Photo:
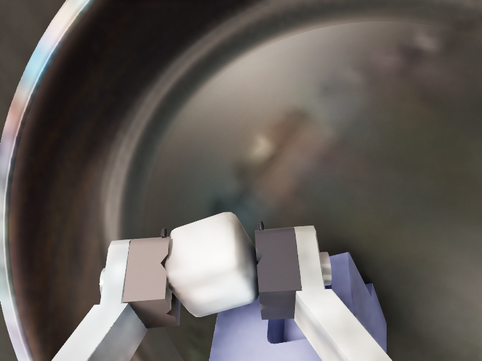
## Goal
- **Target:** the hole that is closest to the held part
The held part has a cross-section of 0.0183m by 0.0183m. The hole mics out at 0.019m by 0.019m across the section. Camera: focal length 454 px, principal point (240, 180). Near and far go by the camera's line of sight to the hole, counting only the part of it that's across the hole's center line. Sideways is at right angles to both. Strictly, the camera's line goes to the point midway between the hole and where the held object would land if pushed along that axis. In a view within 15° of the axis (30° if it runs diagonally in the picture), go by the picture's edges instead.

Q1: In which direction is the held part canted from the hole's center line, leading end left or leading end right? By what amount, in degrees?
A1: left, 2°
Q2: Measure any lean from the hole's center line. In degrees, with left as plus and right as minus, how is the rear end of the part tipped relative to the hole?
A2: -2°
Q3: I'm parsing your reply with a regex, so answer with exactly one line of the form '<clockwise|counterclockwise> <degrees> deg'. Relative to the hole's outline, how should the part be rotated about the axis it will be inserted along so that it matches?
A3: clockwise 7 deg
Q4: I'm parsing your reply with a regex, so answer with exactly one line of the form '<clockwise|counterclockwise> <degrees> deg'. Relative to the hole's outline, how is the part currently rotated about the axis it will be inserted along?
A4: counterclockwise 7 deg
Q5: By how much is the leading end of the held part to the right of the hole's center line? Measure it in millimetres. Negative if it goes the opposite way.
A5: -11.8
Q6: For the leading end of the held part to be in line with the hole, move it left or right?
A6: right
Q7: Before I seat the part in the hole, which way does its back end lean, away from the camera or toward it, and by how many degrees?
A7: Toward the camera, by 5 degrees.
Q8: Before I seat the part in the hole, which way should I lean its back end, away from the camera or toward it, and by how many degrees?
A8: Away from the camera, by 5 degrees.
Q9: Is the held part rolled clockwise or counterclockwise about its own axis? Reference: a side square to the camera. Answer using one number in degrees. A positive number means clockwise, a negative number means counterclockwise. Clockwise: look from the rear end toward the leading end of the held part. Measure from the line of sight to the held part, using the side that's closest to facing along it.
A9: +27
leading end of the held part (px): (228, 285)
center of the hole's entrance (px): (299, 309)
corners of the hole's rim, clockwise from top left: (270, 288), (331, 275), (334, 333), (266, 345)
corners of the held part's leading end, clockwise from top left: (199, 269), (258, 251), (262, 303), (196, 322)
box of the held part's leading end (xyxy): [196, 251, 262, 322]
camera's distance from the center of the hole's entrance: 13.2 cm
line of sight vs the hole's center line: 42°
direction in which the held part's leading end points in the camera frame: [0.39, 0.71, 0.58]
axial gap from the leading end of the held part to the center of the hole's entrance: 19.9 mm
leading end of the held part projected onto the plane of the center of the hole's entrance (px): (261, 328)
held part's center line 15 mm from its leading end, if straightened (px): (199, 247)
